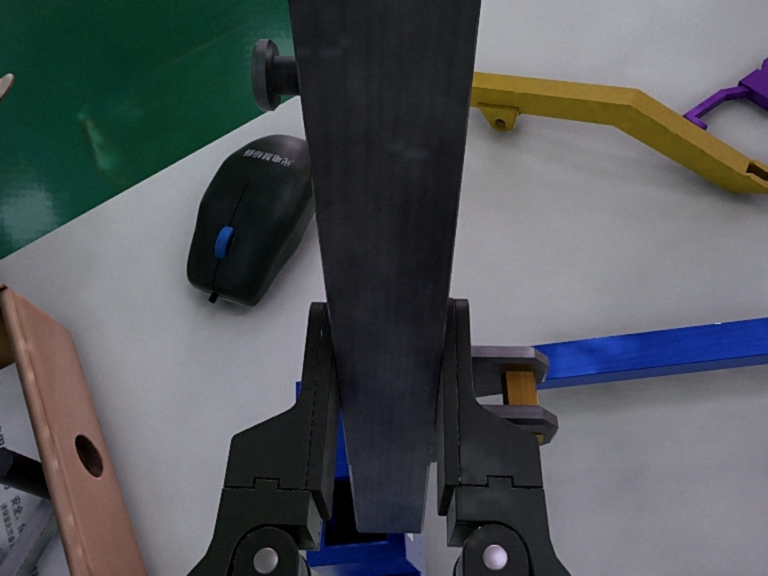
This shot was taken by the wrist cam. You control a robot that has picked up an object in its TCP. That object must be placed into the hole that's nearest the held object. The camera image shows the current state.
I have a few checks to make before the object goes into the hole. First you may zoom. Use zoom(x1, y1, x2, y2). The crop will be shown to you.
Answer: zoom(250, 326, 500, 576)
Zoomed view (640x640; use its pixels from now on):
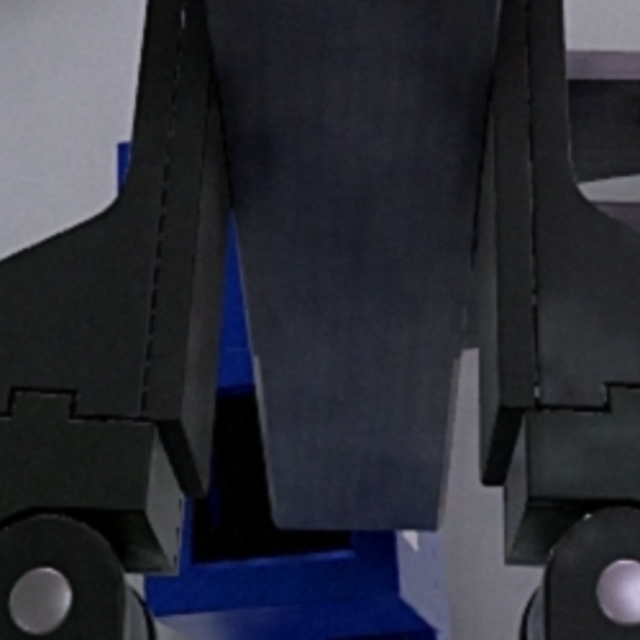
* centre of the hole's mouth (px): (265, 471)
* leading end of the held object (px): (359, 448)
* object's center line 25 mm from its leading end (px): (358, 365)
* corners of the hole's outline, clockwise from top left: (182, 394), (343, 378), (354, 552), (185, 567)
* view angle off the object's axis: 20°
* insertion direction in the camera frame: [0.16, 0.47, 0.87]
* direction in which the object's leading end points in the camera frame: [0.01, 0.62, 0.79]
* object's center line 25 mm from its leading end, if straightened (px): (325, 403)
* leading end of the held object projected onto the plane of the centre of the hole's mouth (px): (370, 463)
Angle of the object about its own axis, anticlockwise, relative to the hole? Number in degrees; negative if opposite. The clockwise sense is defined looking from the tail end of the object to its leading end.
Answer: -4
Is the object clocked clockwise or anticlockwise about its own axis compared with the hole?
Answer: clockwise
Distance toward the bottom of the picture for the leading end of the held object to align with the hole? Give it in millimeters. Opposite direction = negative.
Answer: 1
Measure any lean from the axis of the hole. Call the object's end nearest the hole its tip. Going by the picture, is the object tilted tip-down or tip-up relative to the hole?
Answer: tip-down
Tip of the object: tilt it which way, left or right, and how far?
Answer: 8° to the right
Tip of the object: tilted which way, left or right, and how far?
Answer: 8° to the left
